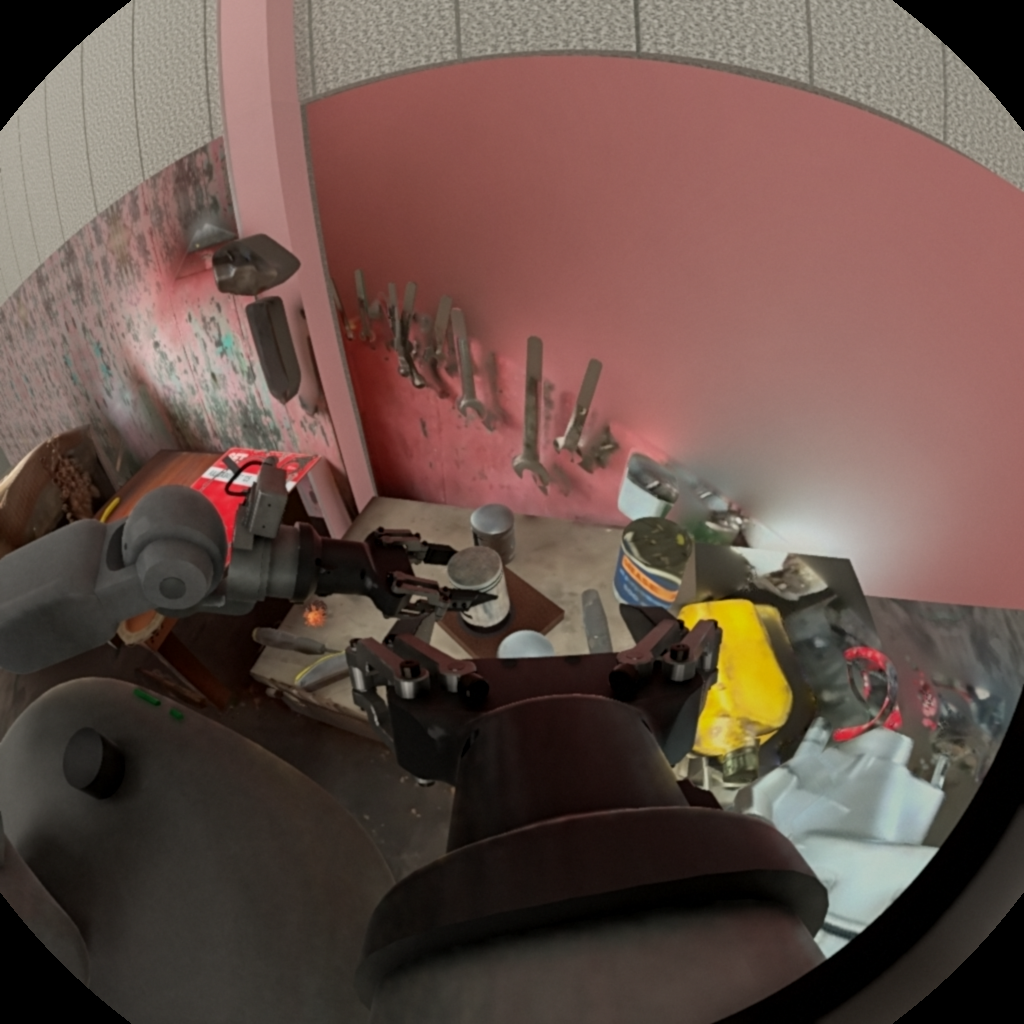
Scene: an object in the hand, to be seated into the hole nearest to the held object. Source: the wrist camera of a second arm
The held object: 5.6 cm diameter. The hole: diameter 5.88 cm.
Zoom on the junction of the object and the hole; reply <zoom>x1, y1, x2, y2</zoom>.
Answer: <zoom>400, 530, 550, 680</zoom>
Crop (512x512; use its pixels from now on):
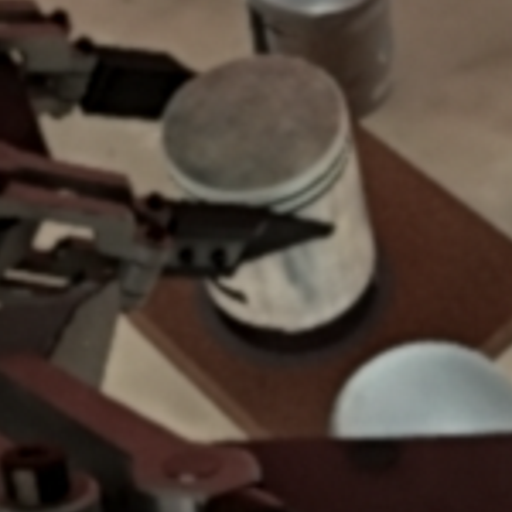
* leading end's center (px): [289, 260]
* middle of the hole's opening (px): [294, 284]
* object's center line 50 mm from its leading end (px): [262, 163]
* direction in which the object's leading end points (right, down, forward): [0.11, 0.75, 0.65]
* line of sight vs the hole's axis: 36 degrees
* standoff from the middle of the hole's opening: 36.0 mm
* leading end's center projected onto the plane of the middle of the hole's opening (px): [298, 321]
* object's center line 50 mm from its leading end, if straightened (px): [275, 162]
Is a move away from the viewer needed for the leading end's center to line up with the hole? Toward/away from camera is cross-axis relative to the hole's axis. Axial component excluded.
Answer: yes
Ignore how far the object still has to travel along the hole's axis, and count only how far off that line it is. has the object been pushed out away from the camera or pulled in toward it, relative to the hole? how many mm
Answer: pulled in toward the camera, 15.9 mm
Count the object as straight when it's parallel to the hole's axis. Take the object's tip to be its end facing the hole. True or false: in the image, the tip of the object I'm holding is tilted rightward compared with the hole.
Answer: True
